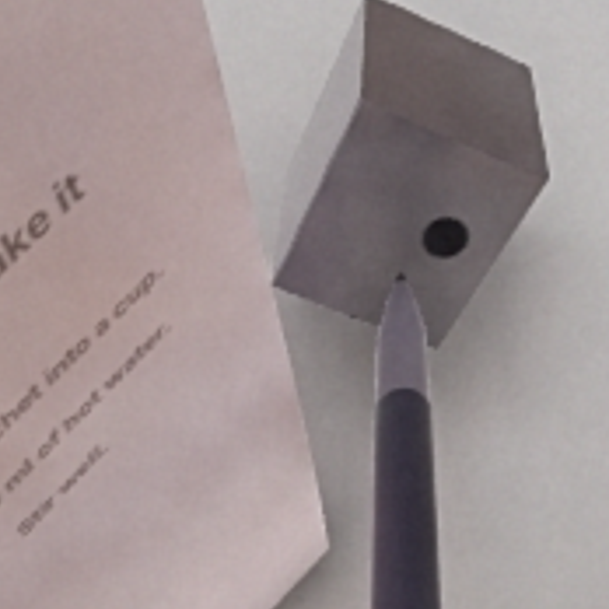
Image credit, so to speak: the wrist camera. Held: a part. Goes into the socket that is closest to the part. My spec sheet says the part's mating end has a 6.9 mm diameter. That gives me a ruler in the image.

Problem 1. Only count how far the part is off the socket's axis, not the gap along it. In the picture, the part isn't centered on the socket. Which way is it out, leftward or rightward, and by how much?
Leftward, 7.9 mm
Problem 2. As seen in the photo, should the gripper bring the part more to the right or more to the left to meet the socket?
It should bring it more to the right.
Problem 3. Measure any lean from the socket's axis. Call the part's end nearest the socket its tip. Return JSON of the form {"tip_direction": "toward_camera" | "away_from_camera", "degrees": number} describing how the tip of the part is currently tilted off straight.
{"tip_direction": "away_from_camera", "degrees": 5}
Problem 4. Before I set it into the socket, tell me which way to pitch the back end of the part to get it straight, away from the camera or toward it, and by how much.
Away from the camera by 5°
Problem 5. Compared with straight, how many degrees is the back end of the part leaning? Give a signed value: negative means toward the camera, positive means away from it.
-5°
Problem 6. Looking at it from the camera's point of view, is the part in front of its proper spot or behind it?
behind
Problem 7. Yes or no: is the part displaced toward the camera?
No
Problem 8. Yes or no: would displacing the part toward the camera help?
Yes
